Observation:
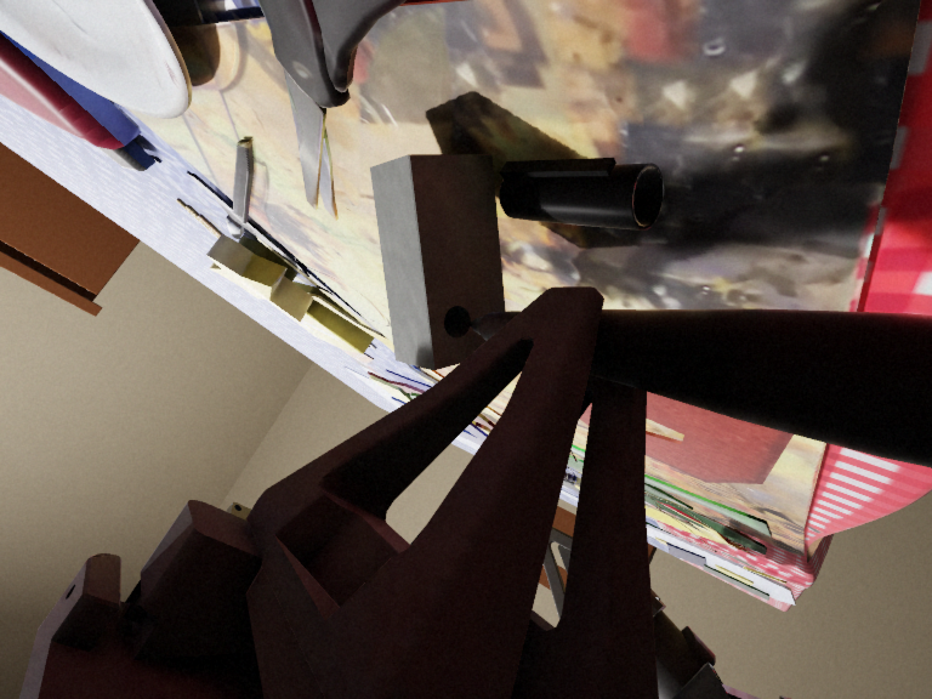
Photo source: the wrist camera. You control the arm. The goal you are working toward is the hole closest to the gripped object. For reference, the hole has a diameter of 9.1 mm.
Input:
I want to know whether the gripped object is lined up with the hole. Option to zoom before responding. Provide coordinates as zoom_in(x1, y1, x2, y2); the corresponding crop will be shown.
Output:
zoom_in(380, 260, 510, 390)
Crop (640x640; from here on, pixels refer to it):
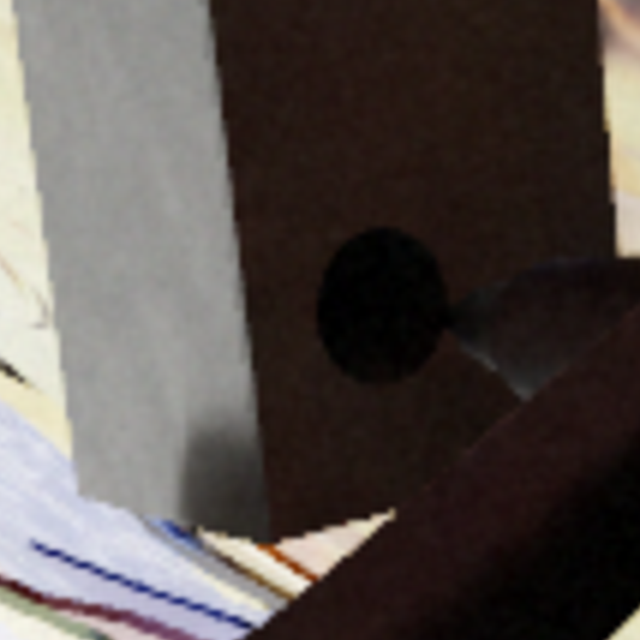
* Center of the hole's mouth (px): (382, 307)
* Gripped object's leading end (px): (446, 316)
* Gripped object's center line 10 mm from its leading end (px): (536, 329)
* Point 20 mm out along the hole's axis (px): (605, 335)
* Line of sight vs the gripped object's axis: 29.9°
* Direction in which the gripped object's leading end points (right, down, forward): [-0.49, -0.11, 0.87]
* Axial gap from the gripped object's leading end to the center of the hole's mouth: 2 mm
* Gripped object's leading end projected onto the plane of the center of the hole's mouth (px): (423, 313)
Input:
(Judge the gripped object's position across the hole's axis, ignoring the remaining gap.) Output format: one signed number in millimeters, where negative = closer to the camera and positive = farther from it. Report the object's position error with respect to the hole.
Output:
3
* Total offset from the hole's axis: 3 mm
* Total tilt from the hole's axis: 7.0°
